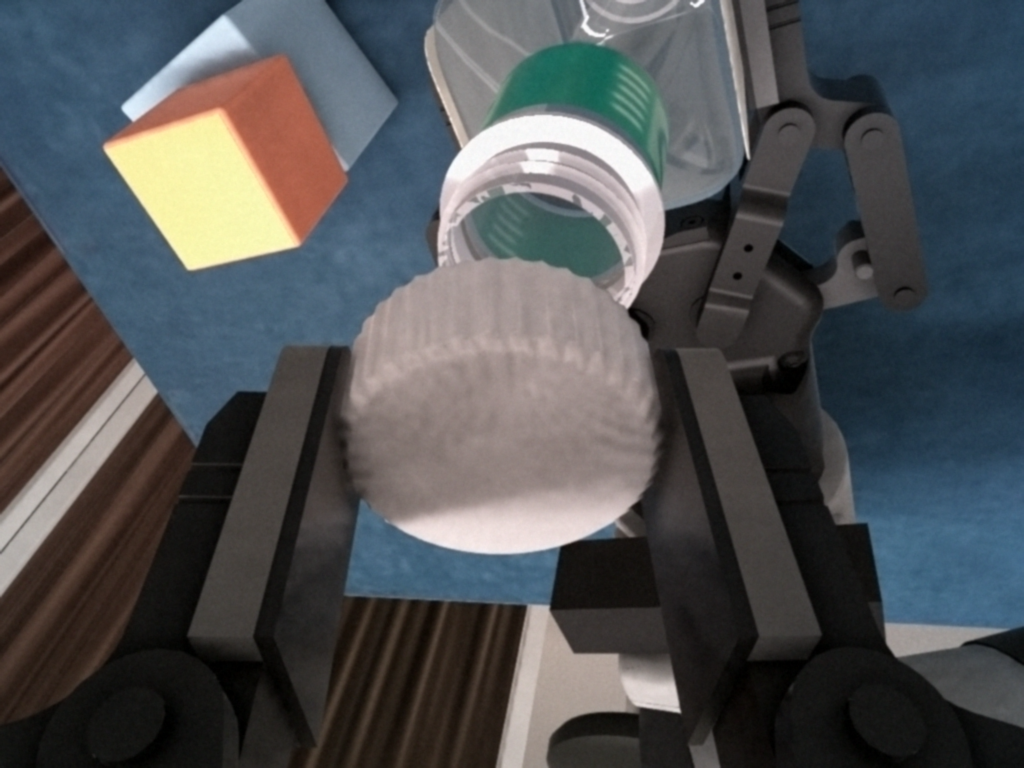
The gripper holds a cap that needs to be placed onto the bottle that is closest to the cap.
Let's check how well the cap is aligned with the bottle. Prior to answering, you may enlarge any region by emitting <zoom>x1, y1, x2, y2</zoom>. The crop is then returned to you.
<zoom>240, 40, 870, 670</zoom>
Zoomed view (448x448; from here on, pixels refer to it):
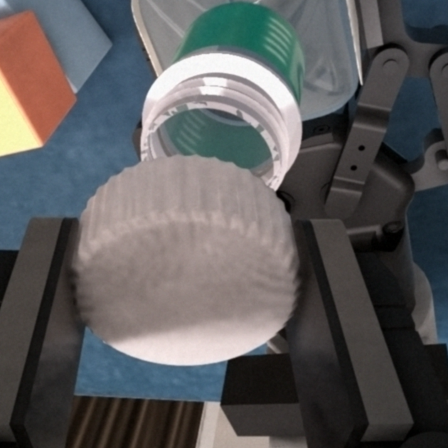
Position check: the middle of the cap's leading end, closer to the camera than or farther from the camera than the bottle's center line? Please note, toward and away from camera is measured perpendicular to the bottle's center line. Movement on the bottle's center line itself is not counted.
closer
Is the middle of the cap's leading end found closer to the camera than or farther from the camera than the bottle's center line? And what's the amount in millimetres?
closer, 2.5 mm
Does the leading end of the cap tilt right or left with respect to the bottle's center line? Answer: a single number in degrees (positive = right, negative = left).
-11
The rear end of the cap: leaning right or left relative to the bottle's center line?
right
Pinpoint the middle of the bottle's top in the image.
(209, 166)
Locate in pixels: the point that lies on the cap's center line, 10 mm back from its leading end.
(185, 284)
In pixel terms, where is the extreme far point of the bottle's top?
(193, 218)
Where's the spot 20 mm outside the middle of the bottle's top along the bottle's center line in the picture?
(191, 227)
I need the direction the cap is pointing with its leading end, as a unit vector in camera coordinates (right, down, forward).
[-0.01, -0.68, 0.73]
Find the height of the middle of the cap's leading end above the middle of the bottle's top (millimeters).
26.9 mm
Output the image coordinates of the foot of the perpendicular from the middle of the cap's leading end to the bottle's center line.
(183, 252)
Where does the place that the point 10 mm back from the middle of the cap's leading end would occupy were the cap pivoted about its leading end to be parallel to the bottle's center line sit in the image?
(173, 283)
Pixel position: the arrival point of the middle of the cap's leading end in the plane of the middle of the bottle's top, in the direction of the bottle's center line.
(211, 156)
